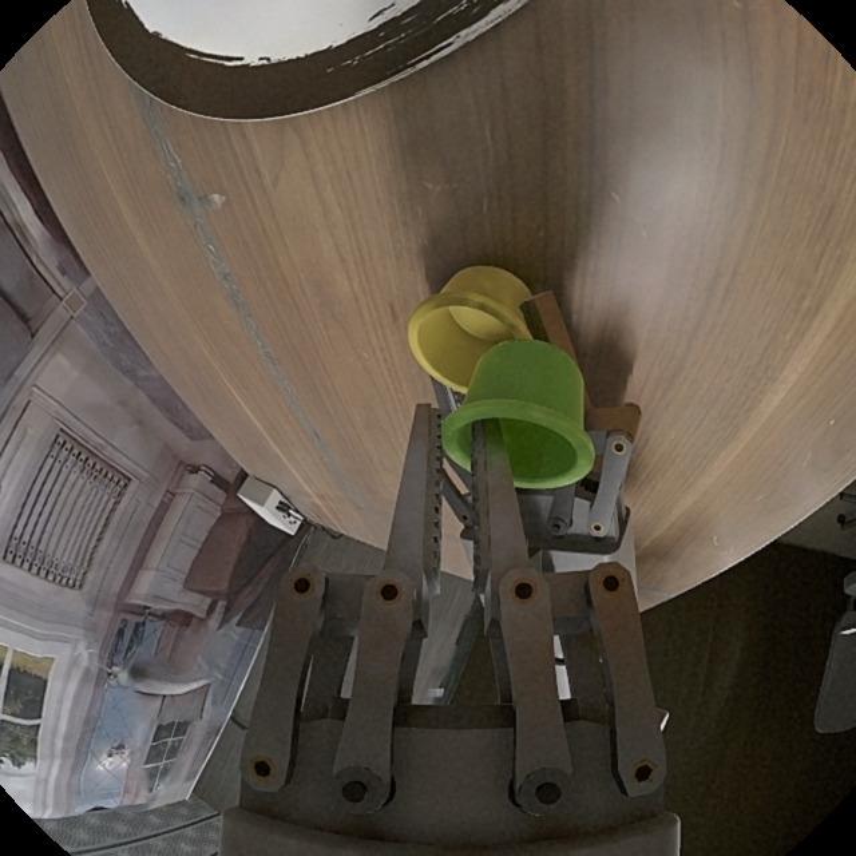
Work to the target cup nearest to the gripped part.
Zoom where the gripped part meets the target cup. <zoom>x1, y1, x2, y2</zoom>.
<zoom>360, 190, 760, 590</zoom>
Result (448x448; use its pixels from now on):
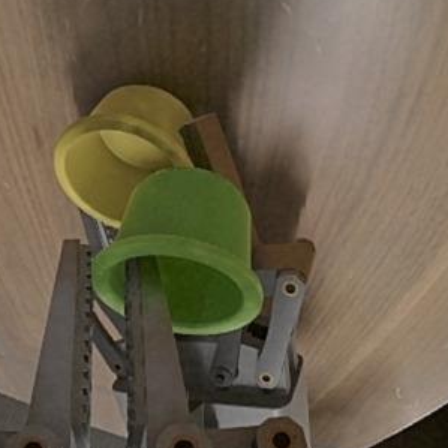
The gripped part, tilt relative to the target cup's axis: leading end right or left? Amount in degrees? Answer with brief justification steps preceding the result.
Leading end at (190, 206)
30 mm back along its center line: (176, 284)
If it were straight, that would be at (168, 279)
The difference has a component of 9.6 px right
At about 3.44 px/mm, that's 9.6 / 3.44 = 2.8 mm
Its tail end leans asin(2.8 / 30) = 5° that way, so its leading end points left
=> Left, 5°
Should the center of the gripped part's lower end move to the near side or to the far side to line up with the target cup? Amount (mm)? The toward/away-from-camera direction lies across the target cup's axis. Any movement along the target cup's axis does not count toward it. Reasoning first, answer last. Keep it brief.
Leading end at (190, 206), target cup at (121, 181)
Gap along the axis ≈ 9.2 mm
Pushed straight in, it lands at (196, 187)
Its miss has a component of 21.5 px to the near side
Scale that way ≈ 2.01 px/mm
Offset = 21.5 / 2.01 = 10.7 mm
=> Far side, 10.7 mm
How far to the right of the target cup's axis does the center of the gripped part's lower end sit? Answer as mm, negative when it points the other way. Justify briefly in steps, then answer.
Leading end at (190, 206), target cup at (121, 181)
Gap along the axis ≈ 9.2 mm
Pushed straight in, it lands at (196, 187)
Its miss has a component of 72.2 px right
Scale that way ≈ 2.86 px/mm
Offset = 72.2 / 2.86 = 25.2 mm
=> 25.2
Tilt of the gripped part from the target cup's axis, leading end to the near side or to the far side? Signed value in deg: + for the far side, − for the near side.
-3
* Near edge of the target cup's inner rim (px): (133, 135)
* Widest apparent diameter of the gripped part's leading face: 110 px
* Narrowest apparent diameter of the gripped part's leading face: 71 px
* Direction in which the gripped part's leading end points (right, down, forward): [0.28, -0.83, 0.48]
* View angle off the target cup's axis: 47°
